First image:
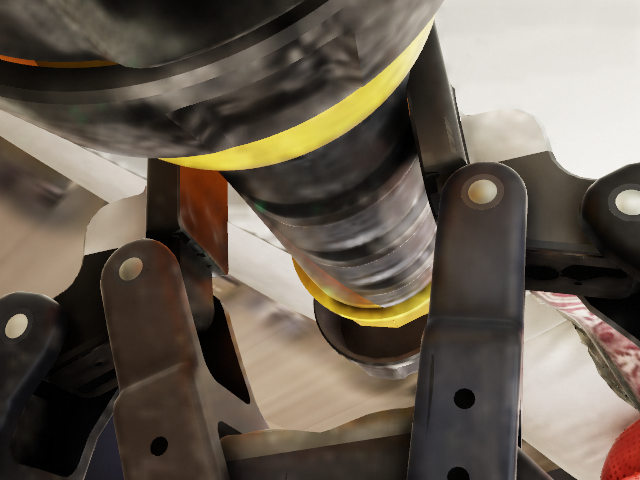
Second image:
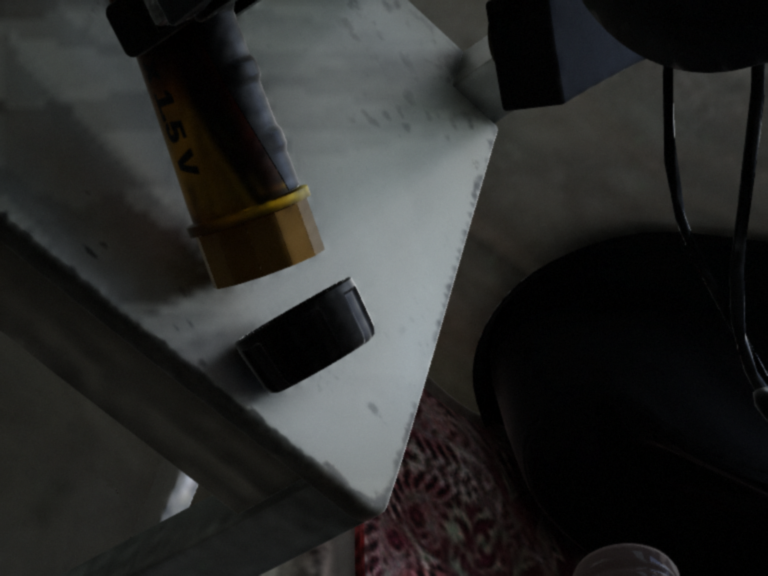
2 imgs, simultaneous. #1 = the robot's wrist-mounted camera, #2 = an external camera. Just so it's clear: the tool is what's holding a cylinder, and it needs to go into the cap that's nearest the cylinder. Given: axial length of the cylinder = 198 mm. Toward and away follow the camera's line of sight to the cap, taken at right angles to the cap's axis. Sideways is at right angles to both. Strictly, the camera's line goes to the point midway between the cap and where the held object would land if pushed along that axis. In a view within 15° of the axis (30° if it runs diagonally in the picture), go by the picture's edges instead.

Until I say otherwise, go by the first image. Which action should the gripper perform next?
Swing the cylinder's rear end 11° away from the viewer, pivoting on its leading end. Shift the cylinder 5.1 mm to the left and 2.1 mm toward the viewer. Then guide it straight in.
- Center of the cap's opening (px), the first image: (384, 293)
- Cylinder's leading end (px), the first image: (384, 259)
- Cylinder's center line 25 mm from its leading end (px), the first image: (372, 236)
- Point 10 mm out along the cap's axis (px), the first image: (378, 281)
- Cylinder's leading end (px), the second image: (269, 268)
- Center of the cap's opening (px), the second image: (292, 309)
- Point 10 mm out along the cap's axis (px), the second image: (279, 287)
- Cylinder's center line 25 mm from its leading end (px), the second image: (247, 208)
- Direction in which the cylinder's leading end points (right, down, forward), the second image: [0.33, 0.93, 0.12]
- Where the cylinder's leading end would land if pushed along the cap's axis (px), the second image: (292, 309)
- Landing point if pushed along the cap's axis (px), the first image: (395, 282)

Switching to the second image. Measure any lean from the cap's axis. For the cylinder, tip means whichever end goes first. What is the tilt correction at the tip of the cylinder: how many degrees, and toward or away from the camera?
6° toward the camera
